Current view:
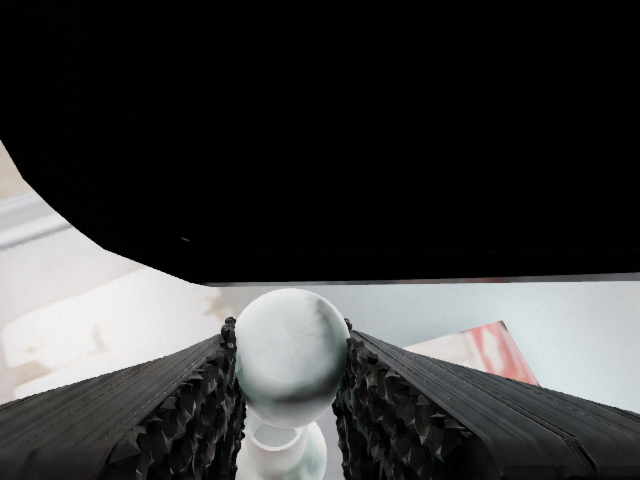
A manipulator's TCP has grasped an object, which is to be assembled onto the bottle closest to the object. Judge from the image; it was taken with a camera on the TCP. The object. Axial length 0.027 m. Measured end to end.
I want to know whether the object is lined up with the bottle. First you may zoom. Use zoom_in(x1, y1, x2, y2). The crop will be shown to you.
zoom_in(160, 220, 420, 480)
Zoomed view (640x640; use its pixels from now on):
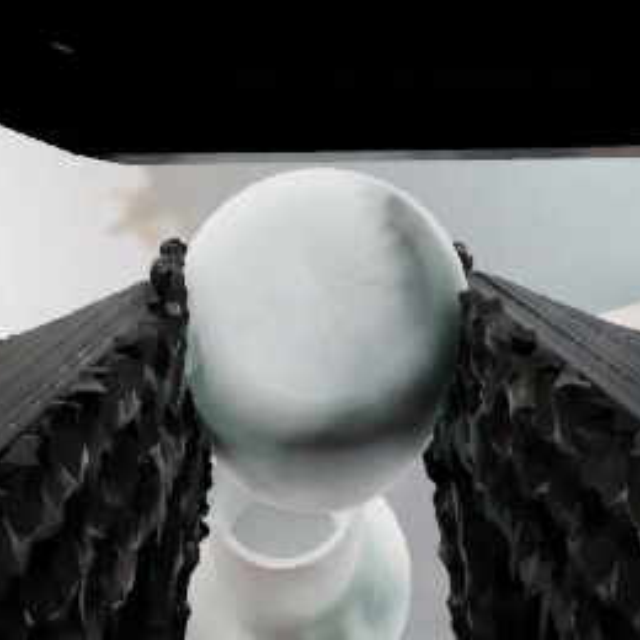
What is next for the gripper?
Tilt the object's top 6° further from the camera, pivoting on its bottom. Shift the object 3.3 mm to the left and 1.8 mm nearer to the camera. Then slide it straight on.
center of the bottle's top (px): (283, 489)
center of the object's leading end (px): (318, 385)
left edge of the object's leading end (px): (195, 384)
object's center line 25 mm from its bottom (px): (322, 301)
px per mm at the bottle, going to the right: 8.9
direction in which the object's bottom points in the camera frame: [-0.07, 0.50, 0.86]
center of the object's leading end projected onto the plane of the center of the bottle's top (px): (313, 473)
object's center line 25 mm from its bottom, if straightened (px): (325, 268)
